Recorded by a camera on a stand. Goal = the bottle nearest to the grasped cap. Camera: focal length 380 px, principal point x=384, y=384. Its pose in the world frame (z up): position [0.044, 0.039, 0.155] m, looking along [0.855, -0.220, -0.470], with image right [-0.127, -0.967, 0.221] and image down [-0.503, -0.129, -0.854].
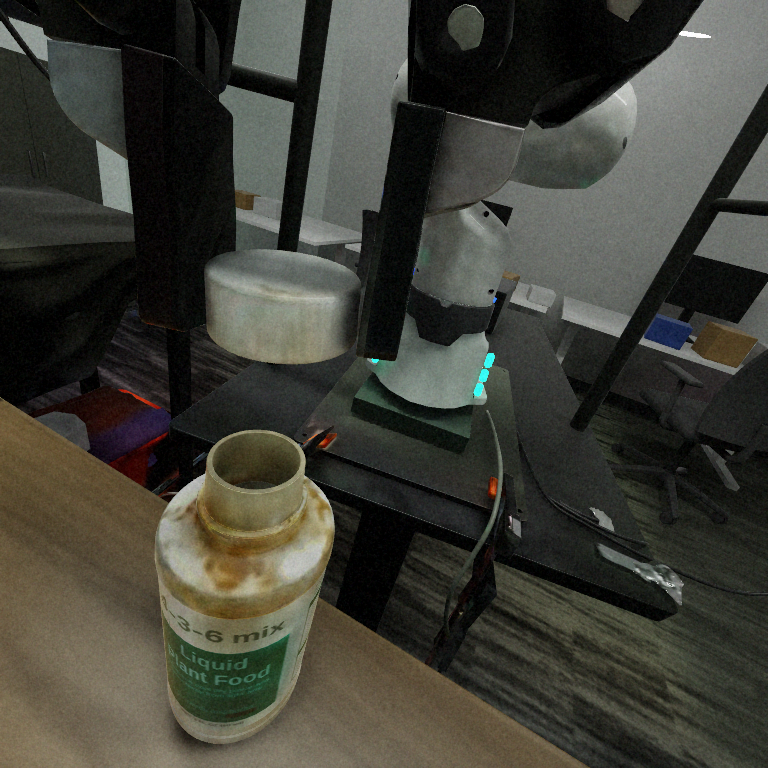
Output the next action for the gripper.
Swing the grasped cap's back end 4° right and 3° away from the camera, pivoting on its leading end. Move the grasped cap 2.9 mm left. Then guide it straight on.

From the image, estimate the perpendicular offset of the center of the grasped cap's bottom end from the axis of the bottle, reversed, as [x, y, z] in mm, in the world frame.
[-0.2, 2.9, 0.0]

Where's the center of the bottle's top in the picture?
x=258, y=457

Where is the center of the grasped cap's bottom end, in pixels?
x=285, y=329

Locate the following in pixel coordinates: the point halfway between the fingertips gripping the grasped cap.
x=284, y=337

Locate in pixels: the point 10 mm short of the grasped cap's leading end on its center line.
x=287, y=277

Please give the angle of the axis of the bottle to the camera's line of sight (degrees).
49°

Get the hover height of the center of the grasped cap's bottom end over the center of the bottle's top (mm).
32.0 mm

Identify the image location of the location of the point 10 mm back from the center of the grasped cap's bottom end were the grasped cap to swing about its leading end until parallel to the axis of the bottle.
x=290, y=277

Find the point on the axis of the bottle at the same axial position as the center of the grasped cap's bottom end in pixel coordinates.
x=269, y=327

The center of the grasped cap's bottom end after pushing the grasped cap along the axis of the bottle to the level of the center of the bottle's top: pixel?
x=271, y=458
